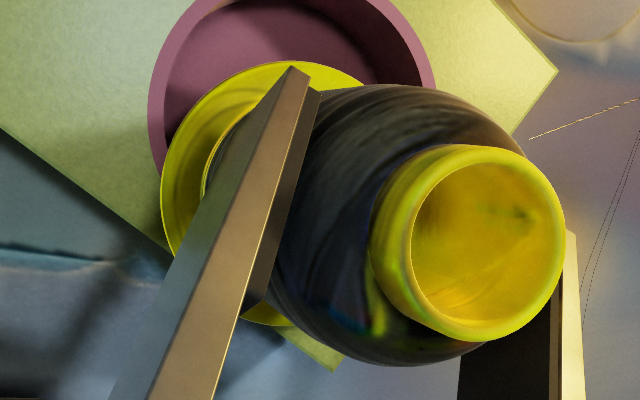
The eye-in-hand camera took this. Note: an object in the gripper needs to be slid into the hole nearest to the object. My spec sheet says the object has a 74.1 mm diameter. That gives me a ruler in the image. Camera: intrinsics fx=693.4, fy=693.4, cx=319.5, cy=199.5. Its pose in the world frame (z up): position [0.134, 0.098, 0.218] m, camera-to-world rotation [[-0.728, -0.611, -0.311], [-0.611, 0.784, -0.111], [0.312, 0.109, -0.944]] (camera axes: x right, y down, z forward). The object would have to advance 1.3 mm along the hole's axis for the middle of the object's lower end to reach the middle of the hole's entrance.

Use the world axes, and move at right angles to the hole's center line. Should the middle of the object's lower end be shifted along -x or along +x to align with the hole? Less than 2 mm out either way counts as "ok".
+x

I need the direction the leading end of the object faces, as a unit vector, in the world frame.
[-0.01, 0.03, -1.00]

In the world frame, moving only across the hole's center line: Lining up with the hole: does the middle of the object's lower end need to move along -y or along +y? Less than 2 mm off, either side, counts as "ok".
-y

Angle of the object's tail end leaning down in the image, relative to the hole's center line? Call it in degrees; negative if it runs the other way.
-2

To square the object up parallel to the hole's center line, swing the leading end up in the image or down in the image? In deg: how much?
Up, 2°

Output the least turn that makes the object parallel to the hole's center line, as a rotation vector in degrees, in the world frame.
[-1, -1, 0]

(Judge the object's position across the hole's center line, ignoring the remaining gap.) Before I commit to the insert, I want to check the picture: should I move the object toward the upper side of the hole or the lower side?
Move it toward the upper side in the picture.

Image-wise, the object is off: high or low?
Low

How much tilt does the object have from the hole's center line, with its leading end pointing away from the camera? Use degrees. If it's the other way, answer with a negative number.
0

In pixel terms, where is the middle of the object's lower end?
(295, 195)

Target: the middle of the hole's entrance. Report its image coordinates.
(302, 118)

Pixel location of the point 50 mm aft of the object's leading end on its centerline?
(361, 212)

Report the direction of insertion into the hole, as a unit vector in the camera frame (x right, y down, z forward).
[-0.31, -0.11, 0.94]

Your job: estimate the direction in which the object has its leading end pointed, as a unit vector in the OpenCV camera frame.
[-0.32, -0.08, 0.95]

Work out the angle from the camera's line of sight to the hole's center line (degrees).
17°

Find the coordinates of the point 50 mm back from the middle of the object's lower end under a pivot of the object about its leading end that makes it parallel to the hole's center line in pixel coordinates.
(360, 219)

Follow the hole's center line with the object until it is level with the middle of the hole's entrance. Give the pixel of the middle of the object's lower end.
(293, 194)
